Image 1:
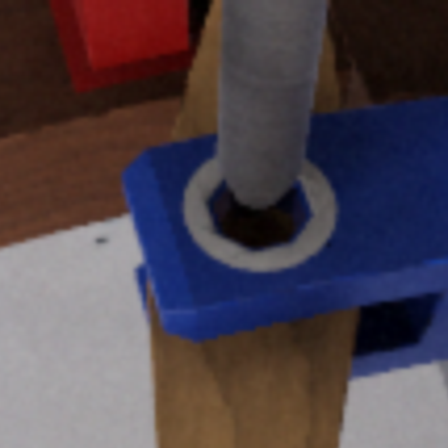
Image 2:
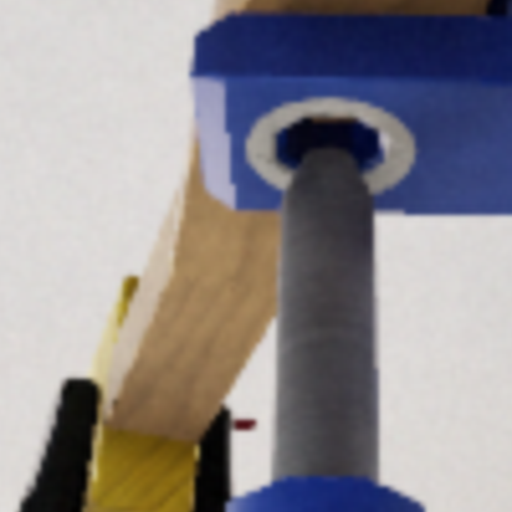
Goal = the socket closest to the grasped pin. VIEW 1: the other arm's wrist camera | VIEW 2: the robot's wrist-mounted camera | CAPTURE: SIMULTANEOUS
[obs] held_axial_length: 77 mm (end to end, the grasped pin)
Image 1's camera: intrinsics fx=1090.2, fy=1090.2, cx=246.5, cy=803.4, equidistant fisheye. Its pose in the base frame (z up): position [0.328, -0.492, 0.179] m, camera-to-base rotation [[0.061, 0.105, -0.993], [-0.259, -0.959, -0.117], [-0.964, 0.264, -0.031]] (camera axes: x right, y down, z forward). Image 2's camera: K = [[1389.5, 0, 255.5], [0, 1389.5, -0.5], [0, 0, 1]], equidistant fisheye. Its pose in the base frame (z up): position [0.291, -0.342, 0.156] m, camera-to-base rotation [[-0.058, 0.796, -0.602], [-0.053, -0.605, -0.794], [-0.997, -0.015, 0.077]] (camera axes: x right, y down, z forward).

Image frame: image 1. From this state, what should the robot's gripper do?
Tilt the grasped pin's tail end 4° closer to the camera, pivoting on its leading end. Shift the grasped pin 1 mm closer to the camera. Then guide it straight in.
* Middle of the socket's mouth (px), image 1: (259, 206)
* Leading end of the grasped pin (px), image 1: (257, 191)
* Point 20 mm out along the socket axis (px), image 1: (273, 88)
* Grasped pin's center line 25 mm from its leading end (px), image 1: (273, 16)
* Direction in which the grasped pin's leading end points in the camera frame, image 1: [-0.04, 0.07, 1.00]
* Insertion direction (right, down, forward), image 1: [-0.05, -0.01, 1.00]
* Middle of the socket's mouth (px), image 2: (330, 150)
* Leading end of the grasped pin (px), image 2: (328, 161)
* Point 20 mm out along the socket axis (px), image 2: (325, 349)
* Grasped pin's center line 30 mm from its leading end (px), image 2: (325, 467)
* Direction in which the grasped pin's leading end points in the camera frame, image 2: [0.04, -0.68, 0.73]
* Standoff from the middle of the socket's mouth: 2 mm
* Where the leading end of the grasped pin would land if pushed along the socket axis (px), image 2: (328, 145)
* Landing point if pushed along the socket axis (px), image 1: (256, 200)
